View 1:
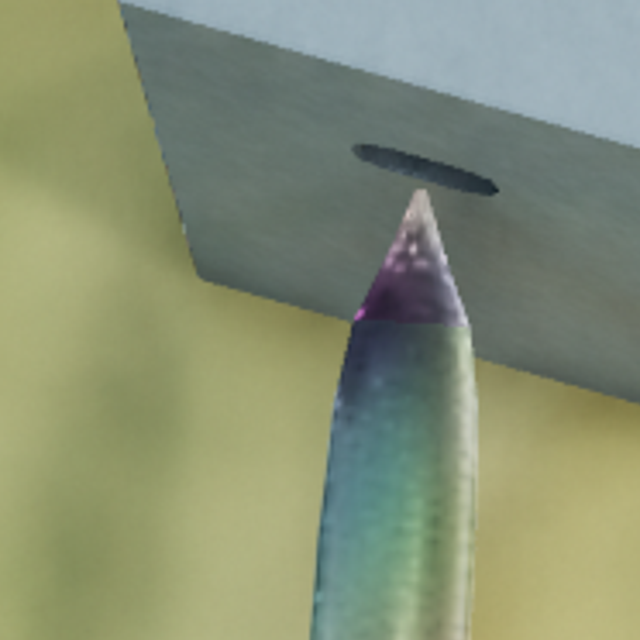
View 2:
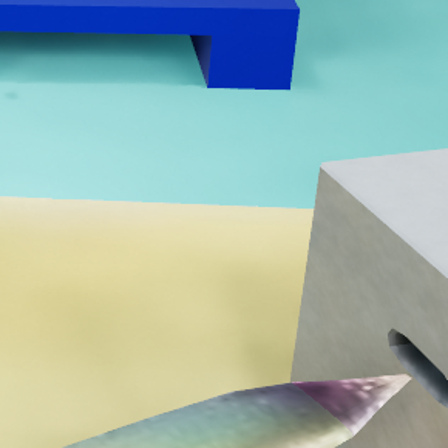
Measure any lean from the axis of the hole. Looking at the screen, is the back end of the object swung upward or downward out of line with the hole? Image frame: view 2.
downward
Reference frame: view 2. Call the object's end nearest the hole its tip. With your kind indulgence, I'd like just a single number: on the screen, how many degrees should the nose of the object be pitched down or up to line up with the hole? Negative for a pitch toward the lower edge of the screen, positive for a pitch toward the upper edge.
-9°
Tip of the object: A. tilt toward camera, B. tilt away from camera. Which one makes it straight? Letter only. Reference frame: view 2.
A
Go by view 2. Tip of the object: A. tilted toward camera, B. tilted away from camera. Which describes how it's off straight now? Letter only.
B
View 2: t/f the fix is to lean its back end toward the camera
false
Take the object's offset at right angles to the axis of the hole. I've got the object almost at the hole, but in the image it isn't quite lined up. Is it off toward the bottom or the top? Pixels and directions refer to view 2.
bottom
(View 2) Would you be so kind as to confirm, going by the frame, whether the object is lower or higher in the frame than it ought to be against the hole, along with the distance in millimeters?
Lower, 0.8 mm
